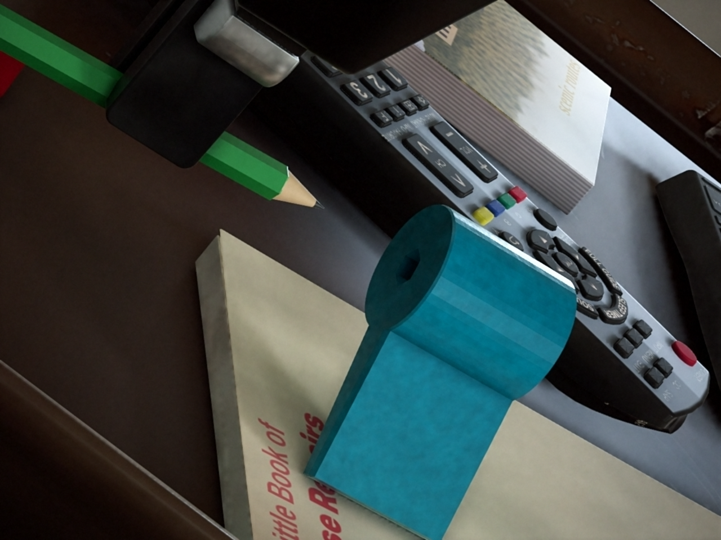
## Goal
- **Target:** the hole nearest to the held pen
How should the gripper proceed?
Move the held pen 2 mm down in the image and 1 mm away from the camera. Then push it straight in.
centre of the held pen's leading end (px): [323, 208]
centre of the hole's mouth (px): [407, 267]
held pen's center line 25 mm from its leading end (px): [222, 152]
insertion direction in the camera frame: [0.79, 0.46, 0.39]
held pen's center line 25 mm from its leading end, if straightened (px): [224, 149]
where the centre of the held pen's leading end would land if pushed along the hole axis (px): [412, 261]
